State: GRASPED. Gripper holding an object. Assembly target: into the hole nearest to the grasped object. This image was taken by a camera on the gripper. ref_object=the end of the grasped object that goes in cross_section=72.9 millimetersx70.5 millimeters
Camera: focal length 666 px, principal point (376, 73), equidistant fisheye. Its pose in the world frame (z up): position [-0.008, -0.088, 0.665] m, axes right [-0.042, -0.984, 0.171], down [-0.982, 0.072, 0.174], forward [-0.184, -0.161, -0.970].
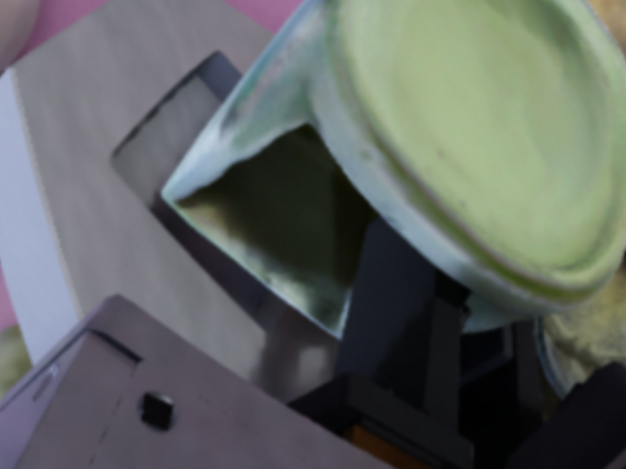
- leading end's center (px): (306, 185)
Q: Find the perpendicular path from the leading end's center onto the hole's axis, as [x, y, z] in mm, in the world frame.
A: [9.4, -0.4, -9.4]
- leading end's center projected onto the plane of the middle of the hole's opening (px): (241, 217)
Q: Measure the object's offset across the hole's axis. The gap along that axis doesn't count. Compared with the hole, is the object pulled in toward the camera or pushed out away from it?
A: Pulled in
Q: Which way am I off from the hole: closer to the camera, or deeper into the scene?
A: Closer to the camera.
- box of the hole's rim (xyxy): [100, 44, 344, 338]
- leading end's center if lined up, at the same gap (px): (303, 146)
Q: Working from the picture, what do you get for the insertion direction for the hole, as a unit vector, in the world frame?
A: [-0.49, 0.70, -0.52]
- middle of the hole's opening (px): (240, 180)
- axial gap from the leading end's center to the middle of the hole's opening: 0.0305 m
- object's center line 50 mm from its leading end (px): (410, 134)
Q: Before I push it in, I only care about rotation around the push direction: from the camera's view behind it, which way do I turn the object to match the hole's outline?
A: Clockwise
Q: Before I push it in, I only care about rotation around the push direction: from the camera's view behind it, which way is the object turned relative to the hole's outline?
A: Counterclockwise
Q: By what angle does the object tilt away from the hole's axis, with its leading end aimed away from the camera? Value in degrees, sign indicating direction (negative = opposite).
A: 17
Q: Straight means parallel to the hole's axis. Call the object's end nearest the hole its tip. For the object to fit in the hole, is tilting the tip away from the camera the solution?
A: No
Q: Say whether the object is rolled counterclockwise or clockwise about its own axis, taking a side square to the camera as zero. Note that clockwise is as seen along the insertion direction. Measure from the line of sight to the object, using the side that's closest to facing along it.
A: counterclockwise
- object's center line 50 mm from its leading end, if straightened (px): (442, 117)
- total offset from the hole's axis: 0.0133 m
